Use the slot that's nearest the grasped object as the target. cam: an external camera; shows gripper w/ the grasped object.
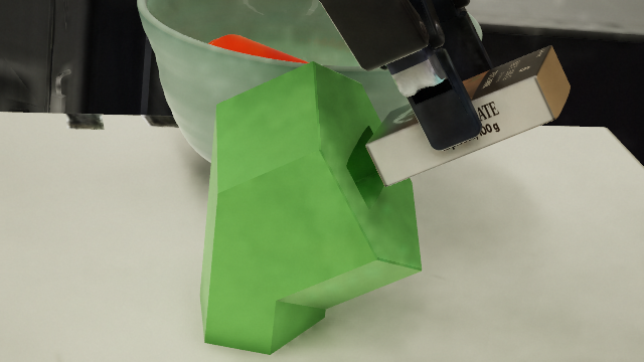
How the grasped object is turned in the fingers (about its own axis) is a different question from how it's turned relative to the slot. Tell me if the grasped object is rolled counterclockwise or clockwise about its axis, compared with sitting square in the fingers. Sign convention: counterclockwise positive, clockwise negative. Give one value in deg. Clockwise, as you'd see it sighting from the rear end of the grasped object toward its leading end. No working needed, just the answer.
-2

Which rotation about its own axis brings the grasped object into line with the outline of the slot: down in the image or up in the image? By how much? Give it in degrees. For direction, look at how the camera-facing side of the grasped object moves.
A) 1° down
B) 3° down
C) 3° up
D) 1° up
B

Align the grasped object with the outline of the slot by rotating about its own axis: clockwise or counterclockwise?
Counterclockwise

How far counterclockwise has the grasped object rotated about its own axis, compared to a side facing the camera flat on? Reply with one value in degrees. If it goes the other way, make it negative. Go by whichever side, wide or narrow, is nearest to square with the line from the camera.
11

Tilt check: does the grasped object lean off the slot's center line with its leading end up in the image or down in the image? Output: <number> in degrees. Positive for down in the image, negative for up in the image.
-1

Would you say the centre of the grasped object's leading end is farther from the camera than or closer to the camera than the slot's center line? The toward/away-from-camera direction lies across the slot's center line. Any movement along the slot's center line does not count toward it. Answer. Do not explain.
Closer

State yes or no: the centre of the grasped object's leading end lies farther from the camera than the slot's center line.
No

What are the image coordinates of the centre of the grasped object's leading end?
(387, 149)

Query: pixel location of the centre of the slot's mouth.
(369, 167)

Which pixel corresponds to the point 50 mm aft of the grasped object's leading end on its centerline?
(499, 104)

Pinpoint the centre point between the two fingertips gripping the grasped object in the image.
(473, 127)

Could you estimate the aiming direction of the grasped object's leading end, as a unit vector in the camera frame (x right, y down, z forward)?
[-0.87, 0.35, 0.34]

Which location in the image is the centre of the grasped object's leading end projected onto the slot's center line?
(395, 155)

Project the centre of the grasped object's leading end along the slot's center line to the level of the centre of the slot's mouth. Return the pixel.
(361, 161)
